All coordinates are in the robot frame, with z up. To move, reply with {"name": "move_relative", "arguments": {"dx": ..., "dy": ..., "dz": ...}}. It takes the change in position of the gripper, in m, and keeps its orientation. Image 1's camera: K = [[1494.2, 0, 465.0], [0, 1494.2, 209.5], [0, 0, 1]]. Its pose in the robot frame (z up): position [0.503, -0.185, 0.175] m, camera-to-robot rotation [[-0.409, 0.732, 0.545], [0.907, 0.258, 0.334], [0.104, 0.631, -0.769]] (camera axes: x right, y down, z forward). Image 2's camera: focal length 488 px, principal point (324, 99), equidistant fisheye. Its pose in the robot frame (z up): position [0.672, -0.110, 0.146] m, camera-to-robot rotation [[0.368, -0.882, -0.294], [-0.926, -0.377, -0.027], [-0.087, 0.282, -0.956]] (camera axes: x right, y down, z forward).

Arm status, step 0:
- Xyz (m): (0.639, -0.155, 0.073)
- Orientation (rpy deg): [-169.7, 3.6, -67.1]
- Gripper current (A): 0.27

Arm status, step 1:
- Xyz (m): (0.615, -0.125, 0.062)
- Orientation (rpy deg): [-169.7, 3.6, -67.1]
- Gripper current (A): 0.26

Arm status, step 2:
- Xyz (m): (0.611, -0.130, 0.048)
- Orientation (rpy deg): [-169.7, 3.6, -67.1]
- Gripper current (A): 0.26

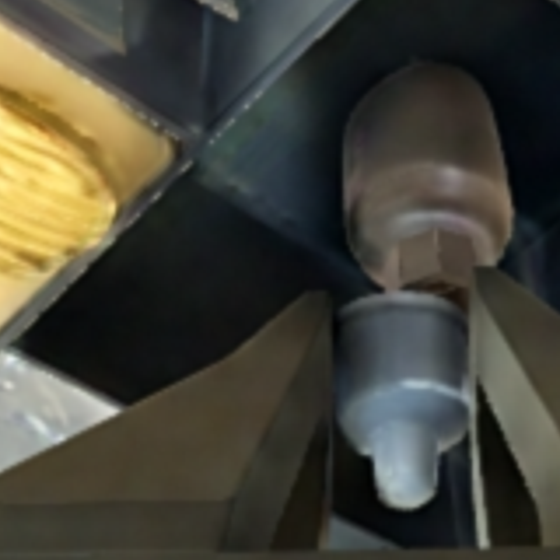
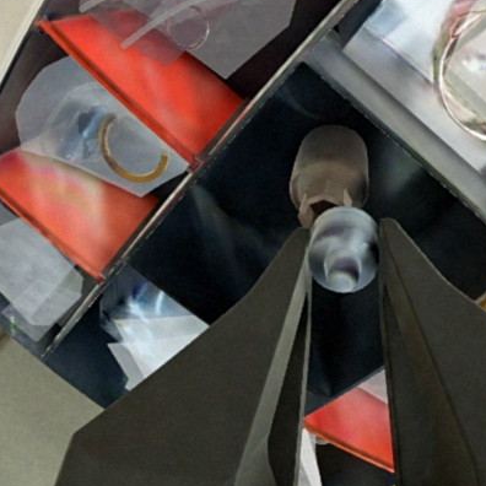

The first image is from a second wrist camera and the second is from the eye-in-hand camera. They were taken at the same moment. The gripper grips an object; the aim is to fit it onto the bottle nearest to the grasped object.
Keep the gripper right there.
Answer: {"name": "move_relative", "arguments": {"dx": 0.000, "dy": 0.000, "dz": 0.000}}
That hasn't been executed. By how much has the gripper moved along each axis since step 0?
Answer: (-0.028, 0.025, -0.025)
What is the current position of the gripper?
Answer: (0.611, -0.130, 0.048)
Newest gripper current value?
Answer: 0.26 A
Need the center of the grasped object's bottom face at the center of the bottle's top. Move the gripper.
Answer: {"name": "move_relative", "arguments": {"dx": 0.000, "dy": 0.006, "dz": -0.006}}
